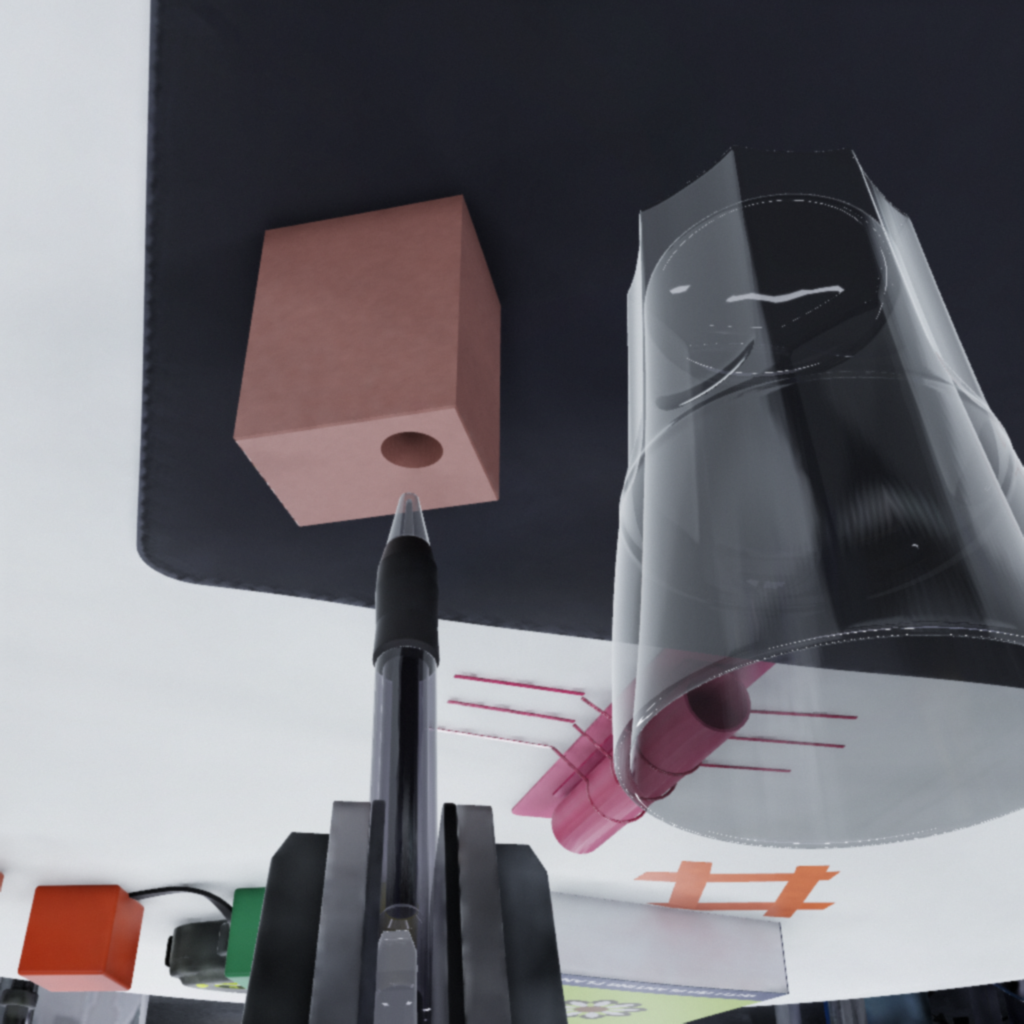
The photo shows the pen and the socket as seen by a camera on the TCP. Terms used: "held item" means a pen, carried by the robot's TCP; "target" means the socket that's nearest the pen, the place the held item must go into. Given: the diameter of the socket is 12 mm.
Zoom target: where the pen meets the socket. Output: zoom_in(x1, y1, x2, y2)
zoom_in(180, 330, 590, 740)
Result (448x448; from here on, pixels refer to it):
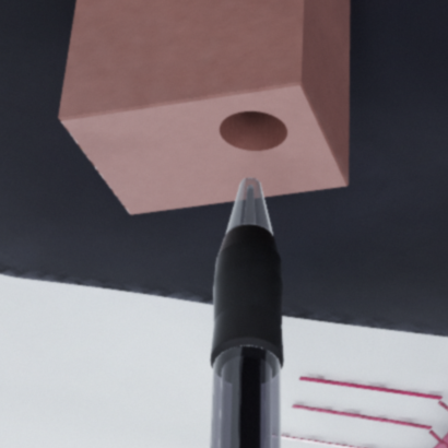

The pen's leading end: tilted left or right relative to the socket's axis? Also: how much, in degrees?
Left, 1 deg

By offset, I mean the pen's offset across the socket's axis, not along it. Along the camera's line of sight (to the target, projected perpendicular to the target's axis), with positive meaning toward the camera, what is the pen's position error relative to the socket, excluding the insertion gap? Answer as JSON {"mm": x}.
{"mm": 5.3}

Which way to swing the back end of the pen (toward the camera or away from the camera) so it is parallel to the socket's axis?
Away

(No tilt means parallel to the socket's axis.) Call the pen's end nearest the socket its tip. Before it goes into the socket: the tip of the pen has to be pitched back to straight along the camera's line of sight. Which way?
Toward the lens

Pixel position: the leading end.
[250, 184]

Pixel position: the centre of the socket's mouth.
[253, 131]

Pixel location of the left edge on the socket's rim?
[219, 129]

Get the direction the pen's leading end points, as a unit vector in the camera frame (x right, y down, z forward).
[-0.05, -0.68, 0.73]

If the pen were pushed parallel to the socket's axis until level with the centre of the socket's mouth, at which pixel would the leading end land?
[254, 113]

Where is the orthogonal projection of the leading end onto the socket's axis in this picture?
[249, 201]
